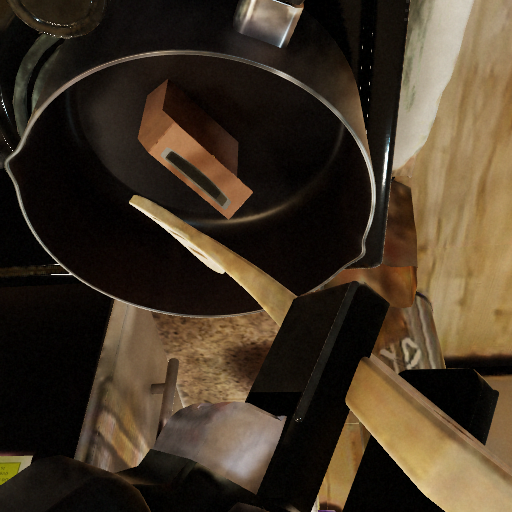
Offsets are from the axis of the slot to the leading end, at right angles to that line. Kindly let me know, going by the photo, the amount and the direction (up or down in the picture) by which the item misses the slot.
Down, 25 mm
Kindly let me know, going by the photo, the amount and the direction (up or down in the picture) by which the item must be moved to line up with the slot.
Up, 25 mm
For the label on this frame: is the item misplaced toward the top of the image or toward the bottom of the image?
Bottom
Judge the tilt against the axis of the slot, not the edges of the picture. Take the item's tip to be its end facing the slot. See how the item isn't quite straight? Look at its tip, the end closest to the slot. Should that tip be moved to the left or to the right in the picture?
Left
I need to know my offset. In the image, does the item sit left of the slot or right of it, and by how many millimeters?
Left of it, 22 mm
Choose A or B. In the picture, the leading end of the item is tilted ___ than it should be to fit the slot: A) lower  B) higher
A
